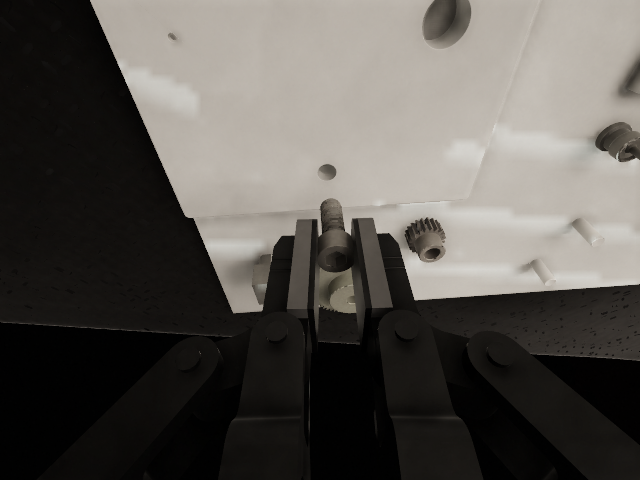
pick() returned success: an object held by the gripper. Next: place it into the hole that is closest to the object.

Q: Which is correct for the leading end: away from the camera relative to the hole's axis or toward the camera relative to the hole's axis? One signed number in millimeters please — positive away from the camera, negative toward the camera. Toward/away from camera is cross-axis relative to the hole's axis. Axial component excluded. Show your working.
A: Leading end at [330, 206], hole at [326, 172]
Gap along the axis ≈ 34.5 mm
Pushed straight in, it lands at [324, 160]
Its miss has a component of 12.2 px toward the camera
Scale that way ≈ 1.84 px/mm
Offset = 12.2 / 1.84 = 6.6 mm
=> -6.6
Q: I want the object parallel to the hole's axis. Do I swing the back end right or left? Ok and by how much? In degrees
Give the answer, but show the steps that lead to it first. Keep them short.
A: Leading end at [330, 206]
20 mm back along its center line: [334, 242]
If it were straight, that would be at [335, 243]
The difference has a component of 1.0 px left
At about 2.93 px/mm, that's 1.0 / 2.93 = 0.3 mm
Its back end leans asin(0.3 / 20) = 1° that way, so its leading end points right
=> 1 deg right
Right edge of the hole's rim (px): [336, 171]
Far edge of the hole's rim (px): [327, 180]
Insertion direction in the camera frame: [-0.06, -0.70, 0.71]
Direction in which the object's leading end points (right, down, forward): [-0.04, -0.69, 0.73]
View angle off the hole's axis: 33 deg
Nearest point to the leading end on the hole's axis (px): [333, 219]
